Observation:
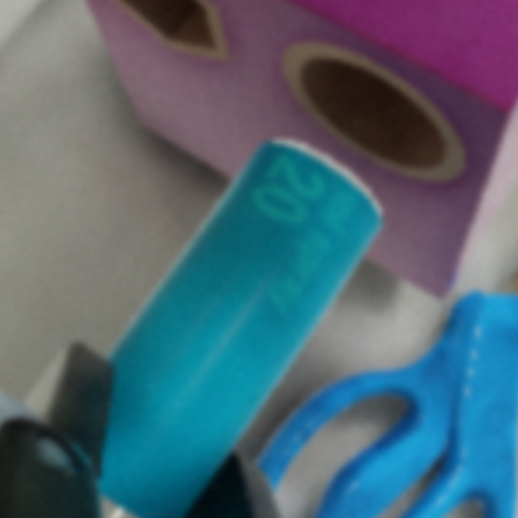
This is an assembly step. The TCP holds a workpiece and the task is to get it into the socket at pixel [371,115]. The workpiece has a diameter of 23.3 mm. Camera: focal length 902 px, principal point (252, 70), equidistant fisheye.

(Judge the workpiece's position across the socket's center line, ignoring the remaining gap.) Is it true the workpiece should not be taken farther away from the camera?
Yes

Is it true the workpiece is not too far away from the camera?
No

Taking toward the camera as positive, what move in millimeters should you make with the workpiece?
16 mm
